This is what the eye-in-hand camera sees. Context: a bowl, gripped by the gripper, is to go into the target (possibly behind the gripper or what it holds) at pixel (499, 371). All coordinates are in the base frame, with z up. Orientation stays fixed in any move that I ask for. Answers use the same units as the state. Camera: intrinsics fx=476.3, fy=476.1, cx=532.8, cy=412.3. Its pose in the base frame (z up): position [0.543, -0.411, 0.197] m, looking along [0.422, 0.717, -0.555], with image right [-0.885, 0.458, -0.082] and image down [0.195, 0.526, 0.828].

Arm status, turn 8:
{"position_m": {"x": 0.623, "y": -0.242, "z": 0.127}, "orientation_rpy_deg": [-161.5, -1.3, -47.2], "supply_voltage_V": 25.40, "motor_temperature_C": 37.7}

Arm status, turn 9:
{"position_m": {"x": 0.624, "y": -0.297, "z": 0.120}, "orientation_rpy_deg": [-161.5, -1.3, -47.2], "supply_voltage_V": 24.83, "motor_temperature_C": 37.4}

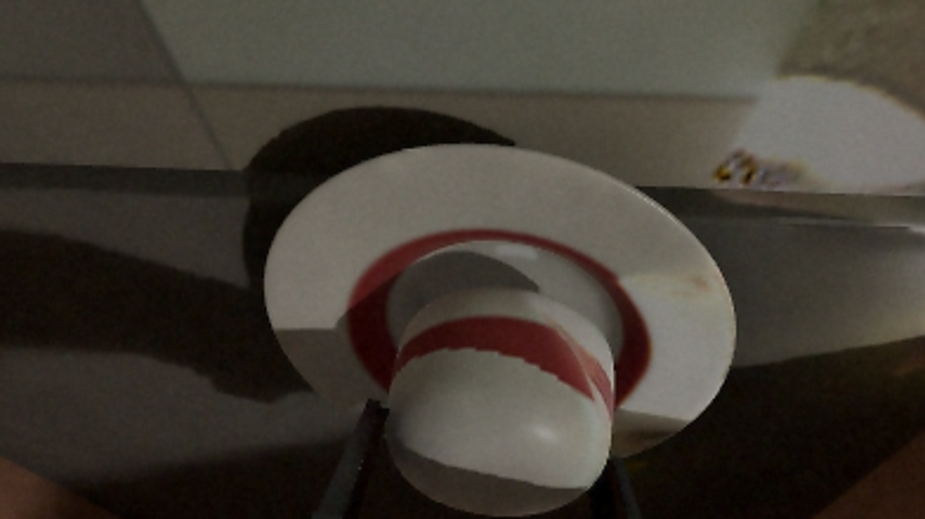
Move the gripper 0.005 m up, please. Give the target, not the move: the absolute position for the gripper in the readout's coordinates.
{"x": 0.624, "y": -0.297, "z": 0.125}
